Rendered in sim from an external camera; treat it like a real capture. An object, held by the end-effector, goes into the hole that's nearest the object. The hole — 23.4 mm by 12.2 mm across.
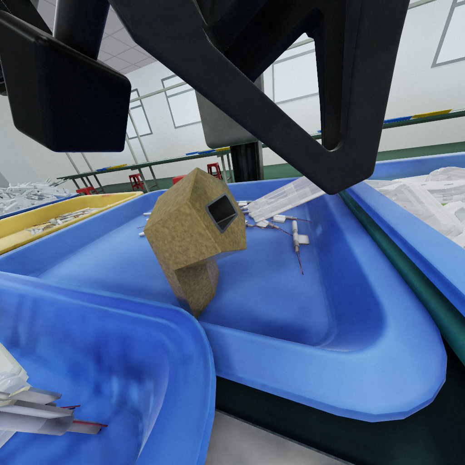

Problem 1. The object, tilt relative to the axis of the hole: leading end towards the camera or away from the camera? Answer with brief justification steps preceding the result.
If it were straight, the object would be seen about 71° from end-on
It's seen about 74° from end-on
Its tail end leans 74 - 71 = 3° away from the camera, so its leading end points towards the camera
So: Towards
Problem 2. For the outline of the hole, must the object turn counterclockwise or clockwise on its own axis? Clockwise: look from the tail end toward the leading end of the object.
Counterclockwise
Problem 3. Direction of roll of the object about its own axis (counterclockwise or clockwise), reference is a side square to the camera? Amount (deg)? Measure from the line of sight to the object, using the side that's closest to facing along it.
1 deg counterclockwise
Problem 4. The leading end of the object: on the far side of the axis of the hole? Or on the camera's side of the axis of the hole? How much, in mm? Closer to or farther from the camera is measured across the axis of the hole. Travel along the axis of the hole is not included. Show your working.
Leading end at (251, 213), hole at (224, 210)
Gap along the axis ≈ 8.3 mm
Pushed straight in, it lands at (238, 219)
Its miss has a component of 8.9 px away from the camera
Scale that way ≈ 0.83 px/mm
Offset = 8.9 / 0.83 = 10.7 mm
So: 10.7 mm to the far side
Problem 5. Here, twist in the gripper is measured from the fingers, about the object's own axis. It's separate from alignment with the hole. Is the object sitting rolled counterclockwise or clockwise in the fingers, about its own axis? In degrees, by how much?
13 deg clockwise
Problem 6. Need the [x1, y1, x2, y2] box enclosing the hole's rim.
[206, 194, 236, 231]
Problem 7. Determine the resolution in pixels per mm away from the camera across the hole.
0.9
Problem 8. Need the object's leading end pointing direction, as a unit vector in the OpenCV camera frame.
[-0.83, 0.36, 0.42]
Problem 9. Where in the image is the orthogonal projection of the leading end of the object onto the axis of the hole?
(237, 203)
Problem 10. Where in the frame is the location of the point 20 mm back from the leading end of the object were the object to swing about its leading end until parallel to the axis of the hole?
(287, 196)
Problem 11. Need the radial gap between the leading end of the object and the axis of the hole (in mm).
13.2
